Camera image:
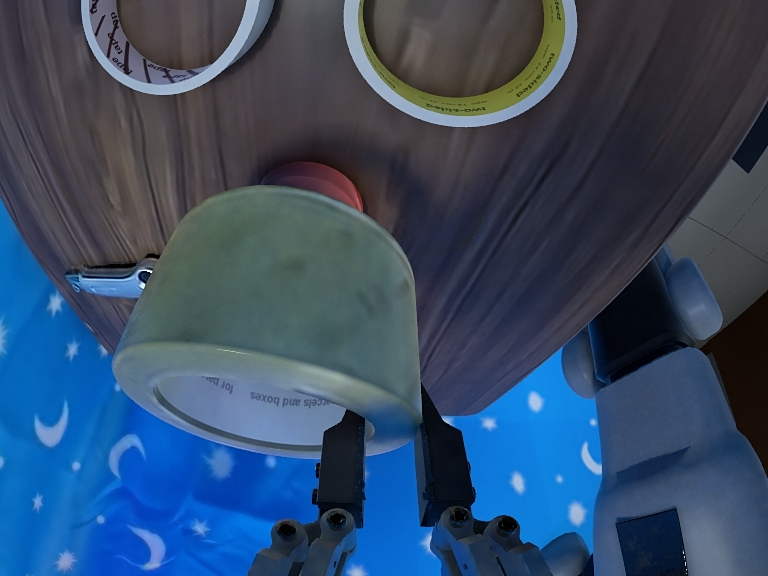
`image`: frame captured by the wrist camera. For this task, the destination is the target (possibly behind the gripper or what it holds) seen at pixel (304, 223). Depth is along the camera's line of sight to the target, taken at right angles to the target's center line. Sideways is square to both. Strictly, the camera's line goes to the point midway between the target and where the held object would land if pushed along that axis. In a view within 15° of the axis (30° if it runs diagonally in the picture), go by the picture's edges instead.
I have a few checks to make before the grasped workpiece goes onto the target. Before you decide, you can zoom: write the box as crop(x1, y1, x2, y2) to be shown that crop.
crop(120, 30, 540, 450)
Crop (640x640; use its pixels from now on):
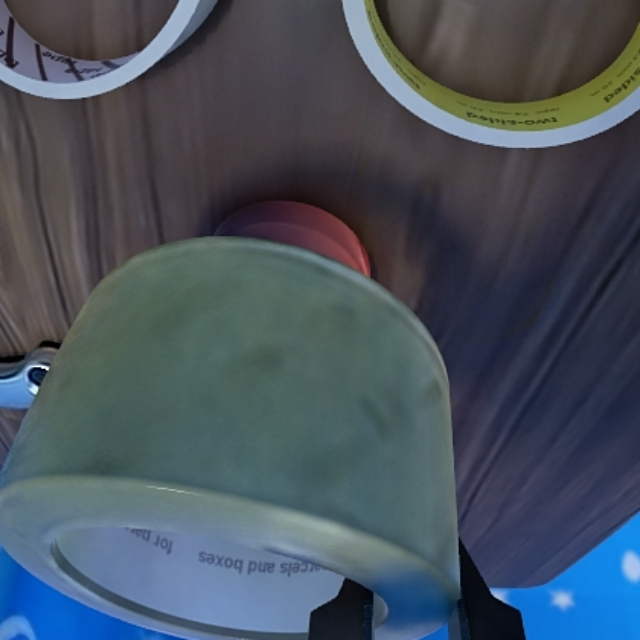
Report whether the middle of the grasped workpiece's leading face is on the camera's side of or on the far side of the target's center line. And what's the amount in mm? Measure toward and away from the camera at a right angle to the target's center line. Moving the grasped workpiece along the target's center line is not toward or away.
Camera's side, 12 mm
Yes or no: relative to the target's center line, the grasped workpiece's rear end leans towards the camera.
Yes
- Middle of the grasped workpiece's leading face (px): (255, 395)
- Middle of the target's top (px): (280, 294)
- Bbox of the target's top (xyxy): [198, 222, 366, 352]
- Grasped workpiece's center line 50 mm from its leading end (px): (224, 549)
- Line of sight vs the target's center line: 43°
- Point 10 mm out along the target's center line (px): (276, 311)
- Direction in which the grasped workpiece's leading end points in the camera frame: [0.01, -0.77, 0.64]
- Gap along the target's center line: 59 mm
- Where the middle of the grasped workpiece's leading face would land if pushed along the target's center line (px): (288, 271)
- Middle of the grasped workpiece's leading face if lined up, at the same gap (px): (249, 417)
